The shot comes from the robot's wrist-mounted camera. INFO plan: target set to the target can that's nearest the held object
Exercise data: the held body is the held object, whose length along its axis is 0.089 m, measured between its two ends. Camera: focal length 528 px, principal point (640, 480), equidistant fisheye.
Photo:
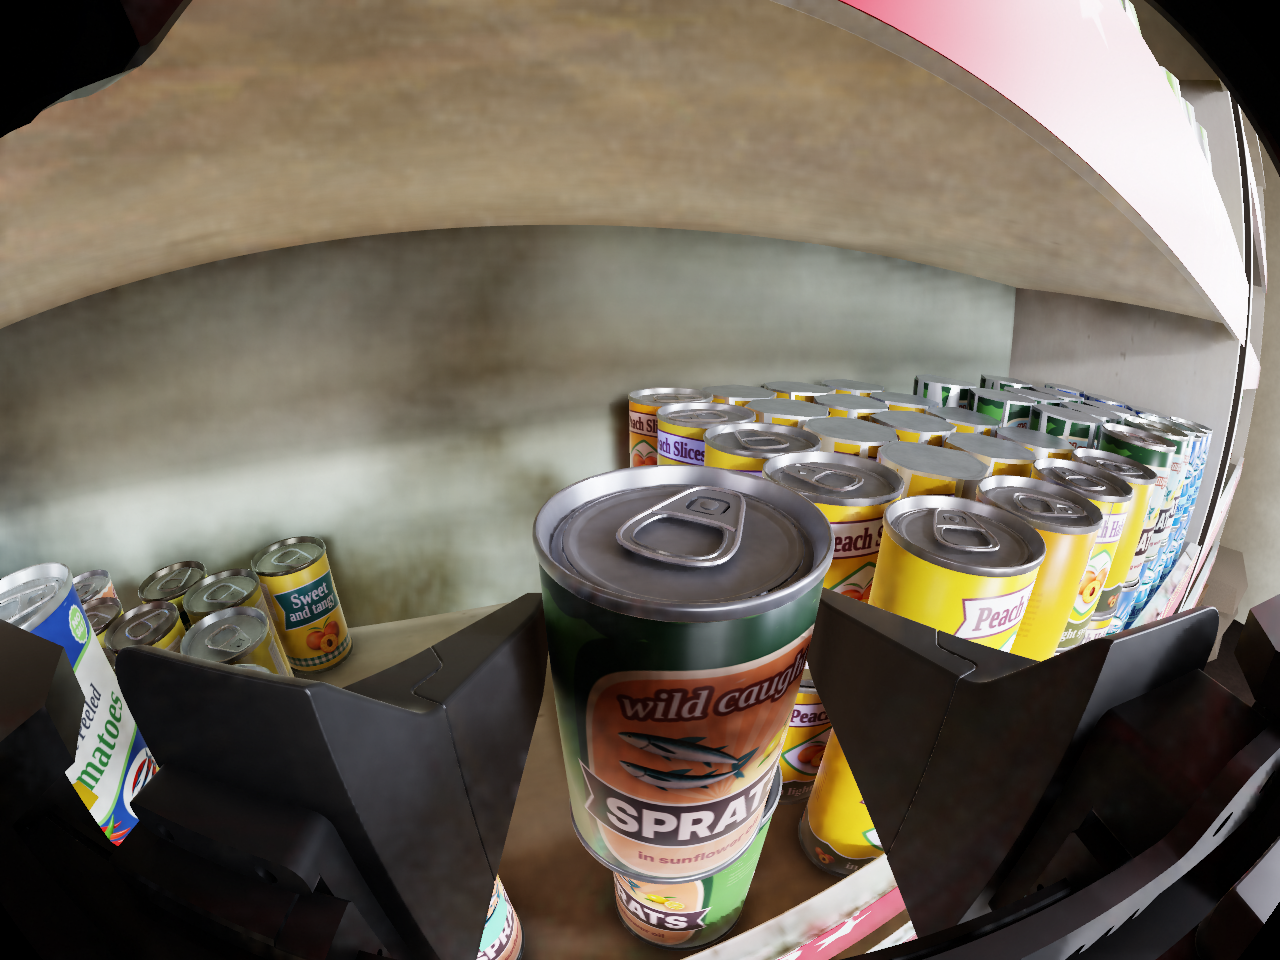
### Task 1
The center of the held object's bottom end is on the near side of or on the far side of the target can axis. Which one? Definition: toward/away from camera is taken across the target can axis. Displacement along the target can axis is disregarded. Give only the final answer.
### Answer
Near side
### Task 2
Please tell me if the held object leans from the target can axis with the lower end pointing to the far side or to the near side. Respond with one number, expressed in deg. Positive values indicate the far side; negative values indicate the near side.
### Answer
3
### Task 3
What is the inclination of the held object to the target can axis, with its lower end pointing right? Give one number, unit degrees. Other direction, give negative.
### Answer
-1
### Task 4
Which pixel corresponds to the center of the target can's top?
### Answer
(693, 772)
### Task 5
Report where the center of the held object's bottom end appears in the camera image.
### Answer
(667, 801)
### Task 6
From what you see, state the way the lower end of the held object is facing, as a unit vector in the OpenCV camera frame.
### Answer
[0.00, 0.92, 0.38]
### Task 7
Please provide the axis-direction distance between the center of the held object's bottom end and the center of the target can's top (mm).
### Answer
1.8
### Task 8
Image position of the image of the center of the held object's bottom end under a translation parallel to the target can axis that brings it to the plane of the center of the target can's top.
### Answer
(666, 805)
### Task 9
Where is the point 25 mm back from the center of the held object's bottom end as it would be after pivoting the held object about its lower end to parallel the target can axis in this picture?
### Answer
(669, 745)
